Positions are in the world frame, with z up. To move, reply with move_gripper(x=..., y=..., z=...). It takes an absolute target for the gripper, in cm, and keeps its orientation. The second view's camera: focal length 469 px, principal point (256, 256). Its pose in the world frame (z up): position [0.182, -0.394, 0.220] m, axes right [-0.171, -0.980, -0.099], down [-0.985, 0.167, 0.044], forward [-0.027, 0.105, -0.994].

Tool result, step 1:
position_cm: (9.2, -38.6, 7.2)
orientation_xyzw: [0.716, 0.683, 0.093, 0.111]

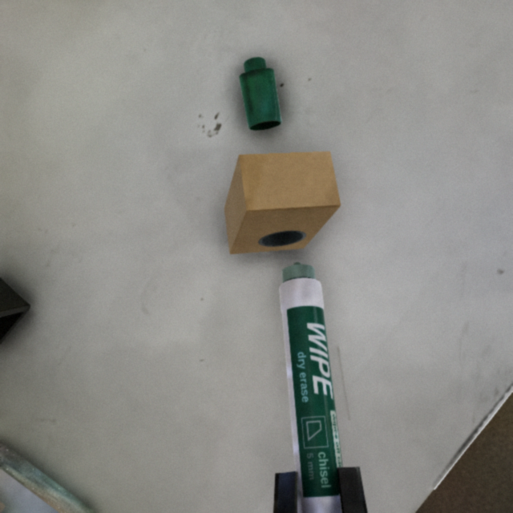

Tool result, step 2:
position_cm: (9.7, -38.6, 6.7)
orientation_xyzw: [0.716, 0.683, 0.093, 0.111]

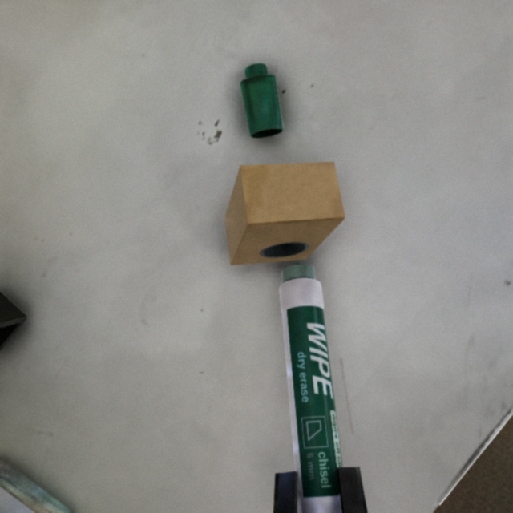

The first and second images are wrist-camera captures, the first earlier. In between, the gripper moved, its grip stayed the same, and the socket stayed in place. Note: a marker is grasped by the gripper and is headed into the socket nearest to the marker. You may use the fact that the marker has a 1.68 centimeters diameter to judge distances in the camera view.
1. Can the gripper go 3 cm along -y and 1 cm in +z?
move_gripper(x=9.7, y=-41.6, z=7.7)
